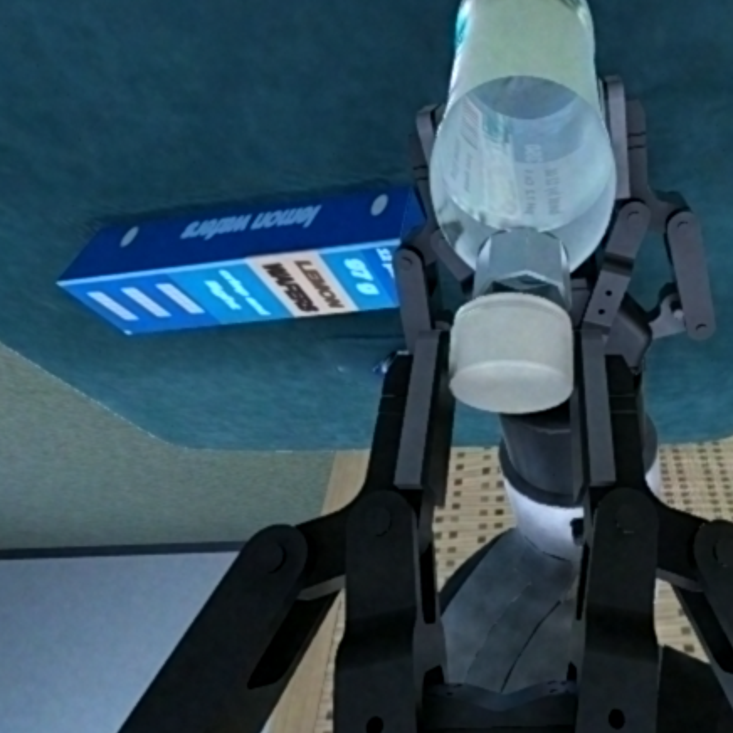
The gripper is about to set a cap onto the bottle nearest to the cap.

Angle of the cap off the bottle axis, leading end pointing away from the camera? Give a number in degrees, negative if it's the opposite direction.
-7
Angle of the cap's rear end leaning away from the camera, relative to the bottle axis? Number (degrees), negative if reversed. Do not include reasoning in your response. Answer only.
7
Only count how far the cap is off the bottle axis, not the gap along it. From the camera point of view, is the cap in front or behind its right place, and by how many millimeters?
Behind, 3.6 mm
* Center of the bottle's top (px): [522, 305]
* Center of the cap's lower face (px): [513, 325]
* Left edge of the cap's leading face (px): [454, 323]
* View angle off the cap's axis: 59°
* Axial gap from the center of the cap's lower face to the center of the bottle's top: 3.8 mm
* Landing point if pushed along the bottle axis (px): [513, 313]
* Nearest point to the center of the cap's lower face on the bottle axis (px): [522, 316]
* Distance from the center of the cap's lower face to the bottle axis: 4.3 mm
